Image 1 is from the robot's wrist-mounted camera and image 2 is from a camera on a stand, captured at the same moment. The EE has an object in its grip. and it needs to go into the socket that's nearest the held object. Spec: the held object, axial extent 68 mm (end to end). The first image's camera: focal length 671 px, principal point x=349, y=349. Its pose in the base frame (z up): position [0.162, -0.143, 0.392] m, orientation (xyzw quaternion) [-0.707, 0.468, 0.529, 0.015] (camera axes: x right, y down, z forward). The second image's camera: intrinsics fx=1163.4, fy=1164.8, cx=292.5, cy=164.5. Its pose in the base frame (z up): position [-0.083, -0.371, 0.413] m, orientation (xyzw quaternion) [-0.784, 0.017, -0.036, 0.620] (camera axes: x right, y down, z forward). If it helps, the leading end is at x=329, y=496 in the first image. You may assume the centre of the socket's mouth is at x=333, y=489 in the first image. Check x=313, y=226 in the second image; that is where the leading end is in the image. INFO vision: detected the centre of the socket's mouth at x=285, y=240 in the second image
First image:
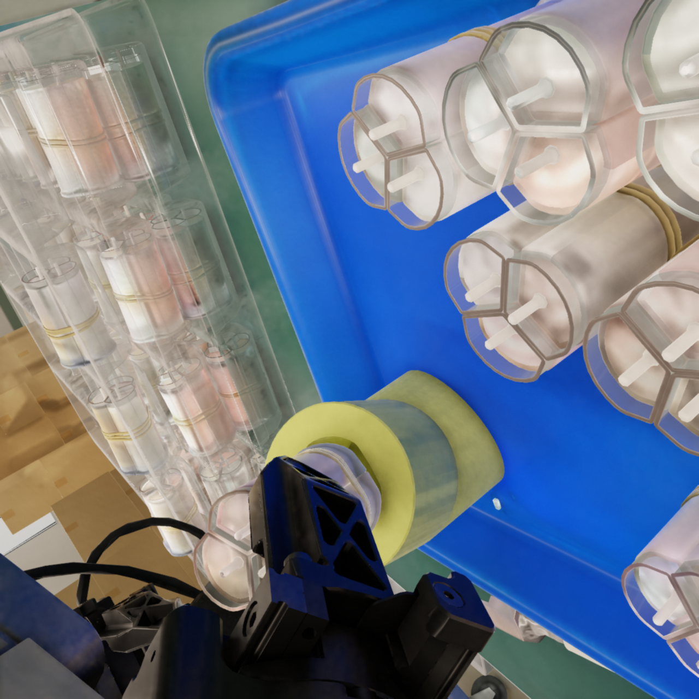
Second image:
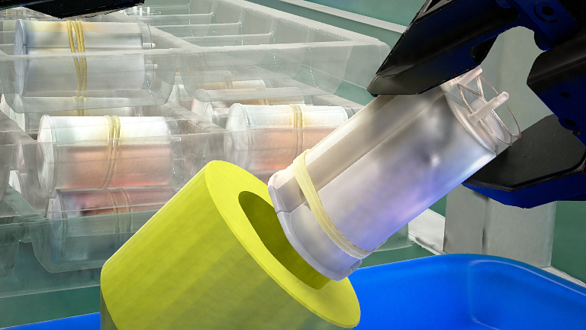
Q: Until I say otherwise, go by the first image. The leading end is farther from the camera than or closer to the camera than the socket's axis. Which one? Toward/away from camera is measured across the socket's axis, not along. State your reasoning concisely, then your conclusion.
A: The first image: leading end at x=329, y=496, socket at x=333, y=489
The second image: leading end at x=313, y=226, socket at x=285, y=240
Let g be the gap along the axis, d the offset away from the first image's camera, and s the offset downward in the first image
s ≈ 2.0 mm
In the first image it looks 2.1 mm out along the axis: 0.51 g + 0.86 d - 0.01 s = 2.1
In the second image it looks 8.7 mm out along the axis: 0.96 g + 0.1 d - 0.26 s = 8.7
Solving: g = 10.0 mm, d = -3.4 mm
Answer: Closer

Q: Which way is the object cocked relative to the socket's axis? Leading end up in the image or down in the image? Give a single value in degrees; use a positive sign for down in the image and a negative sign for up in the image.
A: -8

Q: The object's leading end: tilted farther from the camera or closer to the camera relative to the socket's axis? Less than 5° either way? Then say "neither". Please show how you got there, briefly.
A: Leading end at x=329, y=496
50 mm back along its center line: x=269, y=540
If it were straight, that would be at x=243, y=521
The difference has a component of 19.1 px closer to the camera
At about 2.78 px/mm, that's 19.1 / 2.78 = 6.9 mm
Its tail end leans asin(6.9 / 50) = 8° that way, so its leading end points farther from the camera
Answer: Farther

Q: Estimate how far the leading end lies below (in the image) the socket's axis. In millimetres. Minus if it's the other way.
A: 2.0
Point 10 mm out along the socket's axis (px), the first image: x=320, y=493
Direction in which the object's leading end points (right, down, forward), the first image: [0.31, -0.04, 0.95]
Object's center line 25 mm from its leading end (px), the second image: x=376, y=178
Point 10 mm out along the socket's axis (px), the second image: x=309, y=218
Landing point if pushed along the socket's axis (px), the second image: x=289, y=249
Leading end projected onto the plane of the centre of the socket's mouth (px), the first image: x=343, y=492
